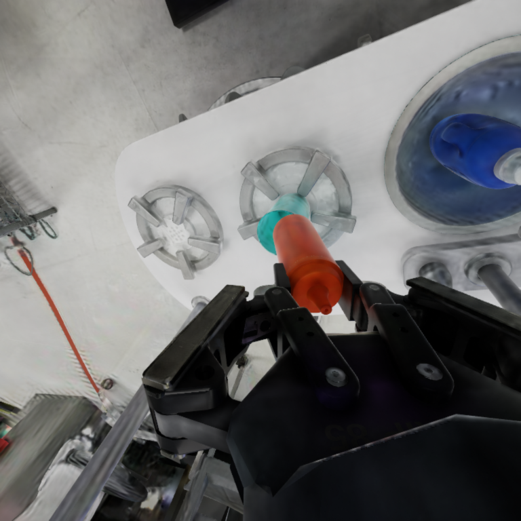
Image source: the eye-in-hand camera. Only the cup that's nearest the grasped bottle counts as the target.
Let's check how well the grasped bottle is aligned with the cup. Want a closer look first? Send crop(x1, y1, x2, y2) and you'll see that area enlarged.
crop(160, 140, 390, 370)
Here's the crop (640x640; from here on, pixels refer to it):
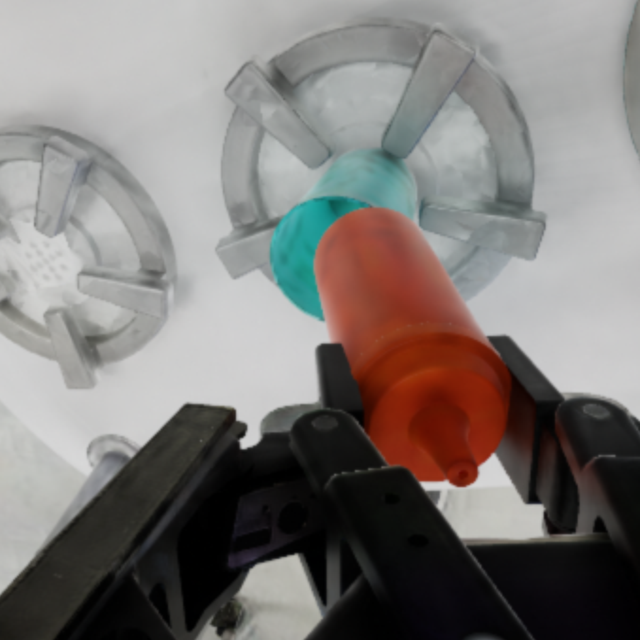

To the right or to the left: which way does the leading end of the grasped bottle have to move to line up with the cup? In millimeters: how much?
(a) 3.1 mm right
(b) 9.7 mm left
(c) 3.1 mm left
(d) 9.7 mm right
b

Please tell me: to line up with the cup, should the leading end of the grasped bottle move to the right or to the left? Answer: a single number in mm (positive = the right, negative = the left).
-9.7

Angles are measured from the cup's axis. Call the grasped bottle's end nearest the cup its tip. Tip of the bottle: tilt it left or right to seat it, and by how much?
Right by 14°

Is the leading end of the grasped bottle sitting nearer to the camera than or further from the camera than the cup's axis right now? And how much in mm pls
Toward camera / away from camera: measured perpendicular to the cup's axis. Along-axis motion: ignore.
nearer, 13.9 mm

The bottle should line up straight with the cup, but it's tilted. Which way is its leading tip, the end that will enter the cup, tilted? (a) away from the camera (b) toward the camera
a

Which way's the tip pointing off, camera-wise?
Away from the camera.
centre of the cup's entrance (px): (337, 264)
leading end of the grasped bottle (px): (370, 261)
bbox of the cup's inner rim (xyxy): [273, 200, 405, 321]
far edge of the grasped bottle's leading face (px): (352, 312)
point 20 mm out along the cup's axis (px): (325, 292)
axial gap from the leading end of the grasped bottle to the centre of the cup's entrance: 15.7 mm
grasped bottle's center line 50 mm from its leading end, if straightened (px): (338, 348)
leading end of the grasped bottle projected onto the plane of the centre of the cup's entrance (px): (378, 240)
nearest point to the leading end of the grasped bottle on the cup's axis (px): (327, 285)
